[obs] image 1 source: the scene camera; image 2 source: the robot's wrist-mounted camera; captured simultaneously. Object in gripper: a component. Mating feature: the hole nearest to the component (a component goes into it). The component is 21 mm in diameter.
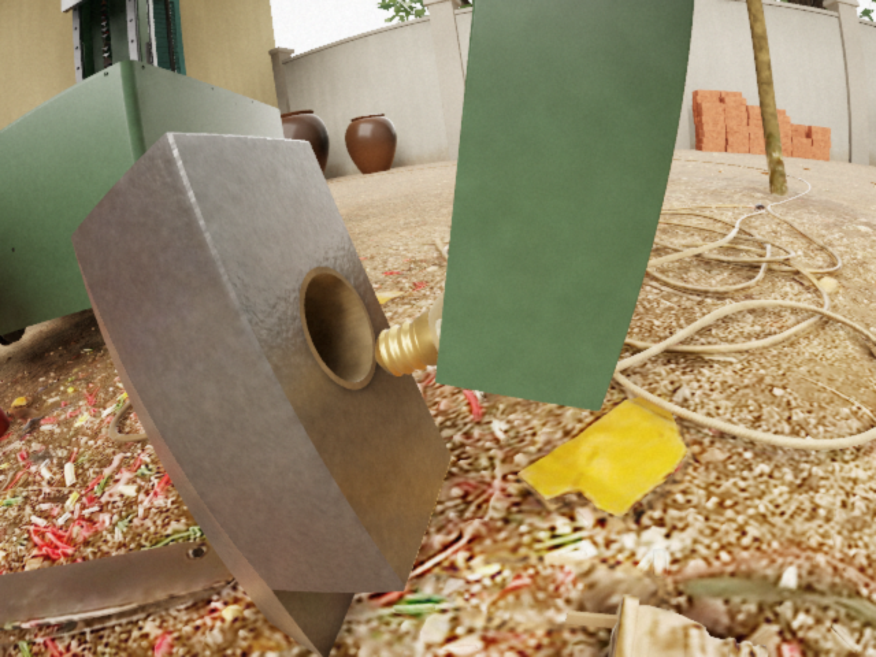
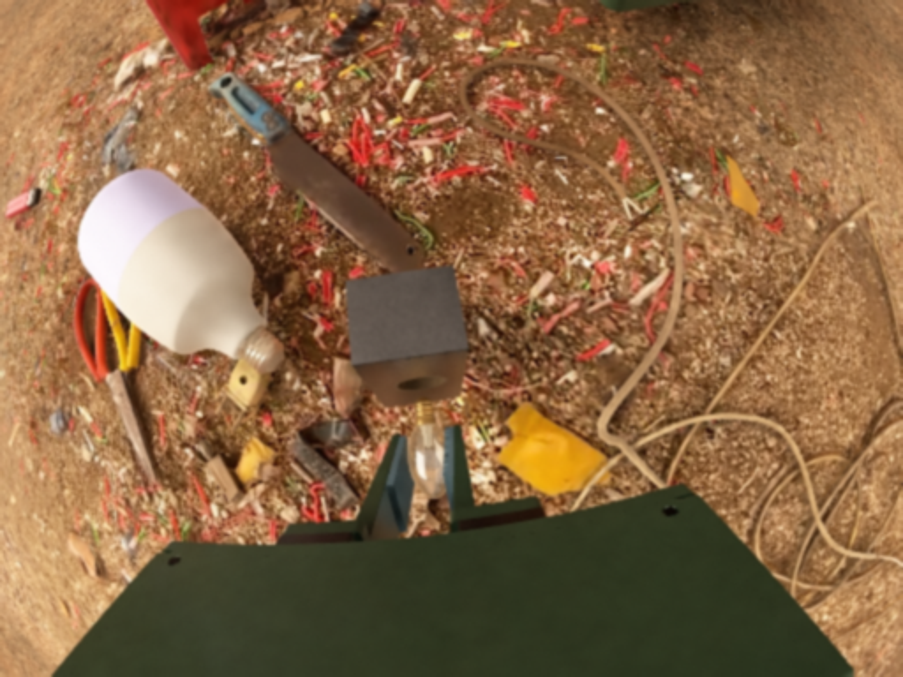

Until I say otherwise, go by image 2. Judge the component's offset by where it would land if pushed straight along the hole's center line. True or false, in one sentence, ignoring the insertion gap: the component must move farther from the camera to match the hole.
False, it must not move farther from the camera.
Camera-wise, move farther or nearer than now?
Nearer
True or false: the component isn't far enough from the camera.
False
